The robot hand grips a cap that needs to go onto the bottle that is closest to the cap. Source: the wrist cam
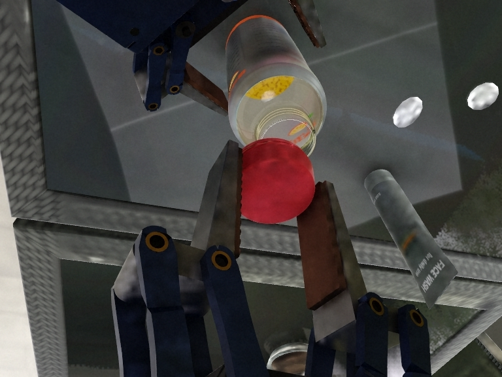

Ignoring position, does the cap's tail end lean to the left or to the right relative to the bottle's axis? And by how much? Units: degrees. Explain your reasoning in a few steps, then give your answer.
Leading end at (269,170)
10 mm back along its center line: (271,183)
If it were straight, that would be at (271,183)
The difference has a component of 0.5 px to the left
At about 2.22 px/mm, that's 0.5 / 2.22 = 0.2 mm
Its tail end leans asin(0.2 / 10) = 1° that way, so its leading end points to the right
Final answer: Left, 1 degree

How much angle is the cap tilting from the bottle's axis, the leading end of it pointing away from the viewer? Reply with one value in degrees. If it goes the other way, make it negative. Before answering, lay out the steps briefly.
If it were straight, the cap would be seen about 35° from end-on
It's seen about 36° from end-on
Its tail end leans 36 - 35 = 1° away from the viewer, so its leading end points toward the viewer
Final answer: -1
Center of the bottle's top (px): (287,143)
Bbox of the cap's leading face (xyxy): [230, 136, 308, 200]
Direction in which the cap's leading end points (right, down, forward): [-0.06, -0.62, 0.78]
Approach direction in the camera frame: [-0.08, -0.60, 0.79]
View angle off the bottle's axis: 32 degrees
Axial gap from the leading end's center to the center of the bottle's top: 20.5 mm
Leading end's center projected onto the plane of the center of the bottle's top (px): (264,148)
